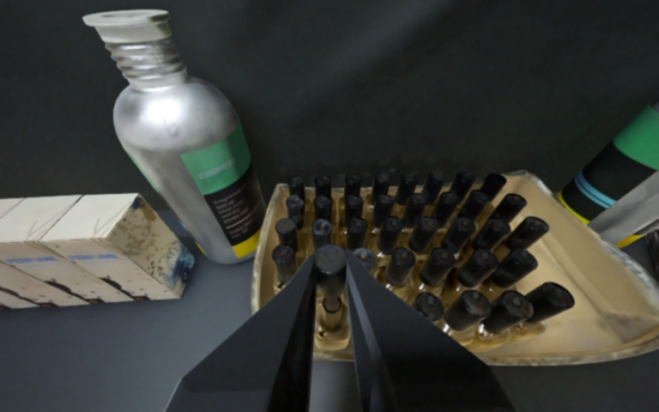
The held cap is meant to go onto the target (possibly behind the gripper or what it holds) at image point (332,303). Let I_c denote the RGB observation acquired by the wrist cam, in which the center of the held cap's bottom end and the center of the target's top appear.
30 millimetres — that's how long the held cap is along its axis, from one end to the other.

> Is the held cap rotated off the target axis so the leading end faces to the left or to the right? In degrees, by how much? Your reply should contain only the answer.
Right, 2°
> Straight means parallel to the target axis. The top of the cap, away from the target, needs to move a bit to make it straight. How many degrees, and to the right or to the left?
2° to the right
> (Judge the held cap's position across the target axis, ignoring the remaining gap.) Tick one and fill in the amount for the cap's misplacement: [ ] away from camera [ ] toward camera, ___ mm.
Away from camera, 4 mm
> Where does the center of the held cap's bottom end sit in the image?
(331, 284)
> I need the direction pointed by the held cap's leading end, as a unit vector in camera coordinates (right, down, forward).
[0.03, 0.67, 0.74]
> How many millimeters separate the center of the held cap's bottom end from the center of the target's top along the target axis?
15 mm
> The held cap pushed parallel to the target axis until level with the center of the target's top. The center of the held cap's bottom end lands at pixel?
(331, 295)
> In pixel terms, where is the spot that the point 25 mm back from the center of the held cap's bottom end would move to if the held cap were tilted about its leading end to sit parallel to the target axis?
(331, 261)
